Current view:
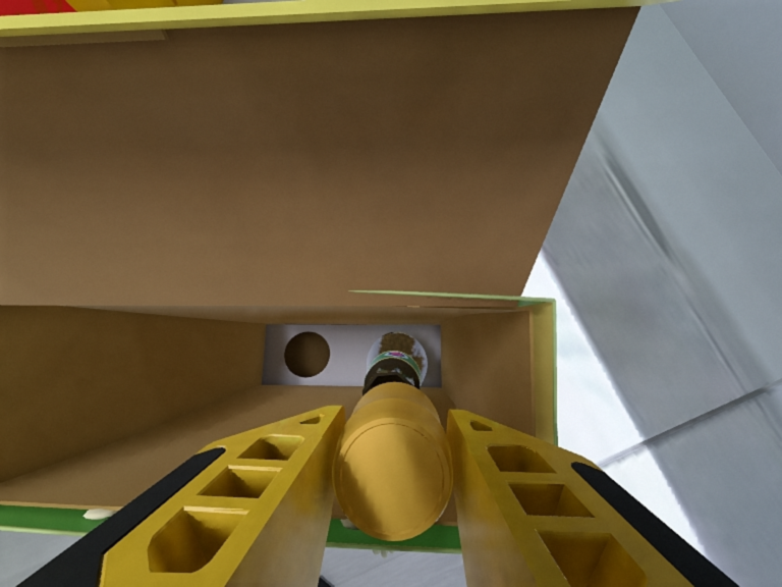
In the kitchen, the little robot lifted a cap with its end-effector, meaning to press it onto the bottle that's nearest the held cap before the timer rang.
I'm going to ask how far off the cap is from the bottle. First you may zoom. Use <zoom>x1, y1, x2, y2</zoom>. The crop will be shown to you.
<zoom>340, 300, 530, 490</zoom>
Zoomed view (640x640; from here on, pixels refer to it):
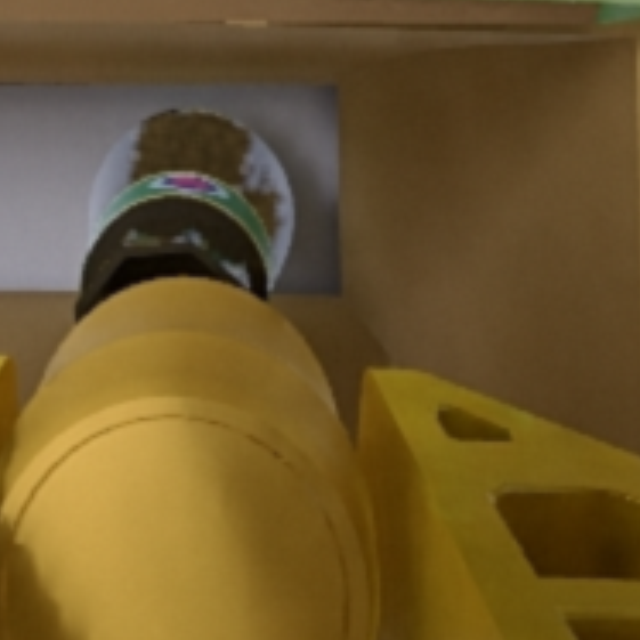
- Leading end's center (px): [185, 429]
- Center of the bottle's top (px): [165, 335]
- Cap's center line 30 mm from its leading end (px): [175, 571]
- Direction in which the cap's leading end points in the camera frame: [0.04, 0.11, 0.99]
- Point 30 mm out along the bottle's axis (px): [150, 402]

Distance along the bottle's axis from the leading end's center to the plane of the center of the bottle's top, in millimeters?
Unclear when looking along the axis: probably 22 to 38 mm. A look from the side would help.
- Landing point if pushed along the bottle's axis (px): [192, 352]

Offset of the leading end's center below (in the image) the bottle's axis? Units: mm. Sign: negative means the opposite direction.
2.4

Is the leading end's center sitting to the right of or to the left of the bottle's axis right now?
Right
